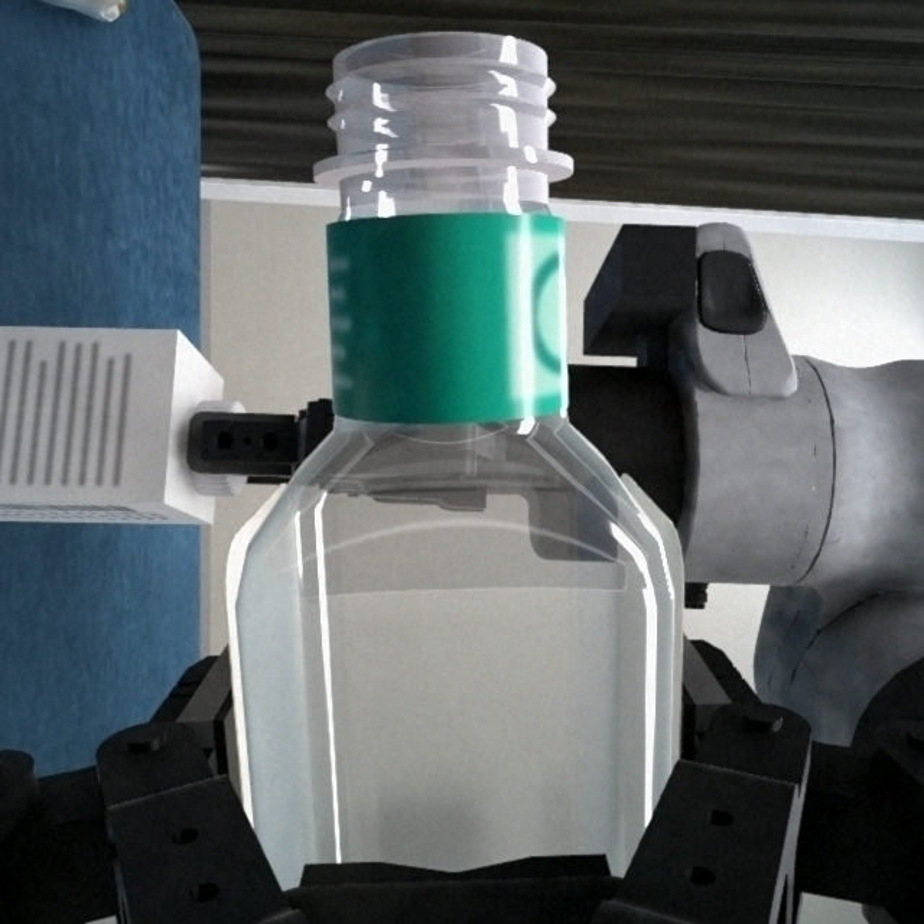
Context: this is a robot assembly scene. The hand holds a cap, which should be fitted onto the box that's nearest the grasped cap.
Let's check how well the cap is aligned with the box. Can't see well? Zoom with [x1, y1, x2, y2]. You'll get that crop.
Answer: [10, 250, 430, 670]
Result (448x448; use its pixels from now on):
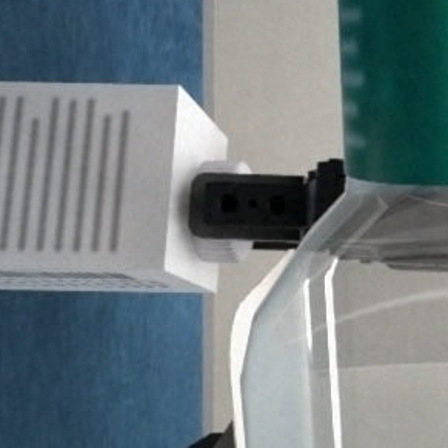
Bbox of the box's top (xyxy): [163, 84, 227, 293]
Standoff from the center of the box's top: 2.6 mm
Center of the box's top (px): (199, 196)
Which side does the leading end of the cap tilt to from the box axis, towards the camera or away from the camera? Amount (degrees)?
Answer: Away, 1°
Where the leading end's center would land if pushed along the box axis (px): (198, 211)
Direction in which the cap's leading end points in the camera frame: [-1.00, -0.02, 0.00]
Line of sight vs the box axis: 73°
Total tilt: 1°
